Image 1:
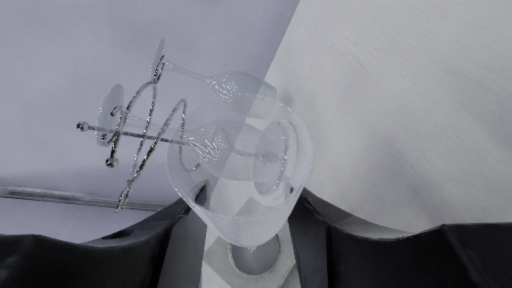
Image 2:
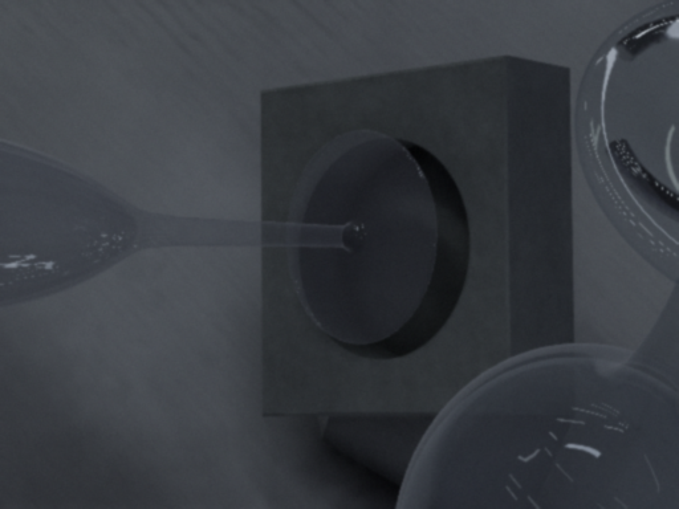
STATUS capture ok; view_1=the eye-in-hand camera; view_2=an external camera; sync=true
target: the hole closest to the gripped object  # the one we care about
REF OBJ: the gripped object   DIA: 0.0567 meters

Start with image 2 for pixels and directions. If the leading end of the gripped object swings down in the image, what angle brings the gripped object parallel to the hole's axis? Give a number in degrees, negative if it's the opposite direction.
2

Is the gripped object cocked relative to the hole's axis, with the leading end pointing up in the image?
Yes

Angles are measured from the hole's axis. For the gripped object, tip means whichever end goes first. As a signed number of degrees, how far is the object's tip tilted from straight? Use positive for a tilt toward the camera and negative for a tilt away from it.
+5°

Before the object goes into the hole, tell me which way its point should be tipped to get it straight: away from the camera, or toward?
Away

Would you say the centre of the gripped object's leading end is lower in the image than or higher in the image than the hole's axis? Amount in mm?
2.6 mm higher

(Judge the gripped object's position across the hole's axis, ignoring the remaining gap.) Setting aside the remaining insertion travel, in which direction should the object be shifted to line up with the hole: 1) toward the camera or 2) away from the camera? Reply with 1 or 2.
1

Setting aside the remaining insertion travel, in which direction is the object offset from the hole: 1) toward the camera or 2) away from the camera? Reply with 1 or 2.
2

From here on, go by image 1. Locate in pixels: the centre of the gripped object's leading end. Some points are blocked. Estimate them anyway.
(253, 248)

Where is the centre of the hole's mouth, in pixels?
(254, 245)

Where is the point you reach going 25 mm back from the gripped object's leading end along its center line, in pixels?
(253, 243)

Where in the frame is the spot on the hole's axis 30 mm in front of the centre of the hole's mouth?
(250, 238)

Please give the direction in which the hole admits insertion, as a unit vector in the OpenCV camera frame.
[0.11, 0.59, 0.80]

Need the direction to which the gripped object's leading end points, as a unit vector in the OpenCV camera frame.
[0.02, 0.56, 0.83]

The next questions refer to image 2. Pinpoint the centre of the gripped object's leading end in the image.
(361, 237)

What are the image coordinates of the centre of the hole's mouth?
(381, 248)

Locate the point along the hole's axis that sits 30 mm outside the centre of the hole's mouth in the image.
(306, 242)

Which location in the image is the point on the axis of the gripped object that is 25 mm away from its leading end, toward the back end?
(292, 234)

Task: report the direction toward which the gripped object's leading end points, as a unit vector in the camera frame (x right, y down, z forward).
[0.72, 0.02, 0.69]

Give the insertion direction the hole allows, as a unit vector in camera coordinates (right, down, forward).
[0.65, 0.05, 0.75]

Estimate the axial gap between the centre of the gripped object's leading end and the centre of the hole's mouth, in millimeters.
5.5

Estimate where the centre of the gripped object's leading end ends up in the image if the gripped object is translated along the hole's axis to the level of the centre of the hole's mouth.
(374, 238)

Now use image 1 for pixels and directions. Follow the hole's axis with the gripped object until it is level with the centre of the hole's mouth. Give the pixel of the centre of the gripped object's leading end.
(254, 249)
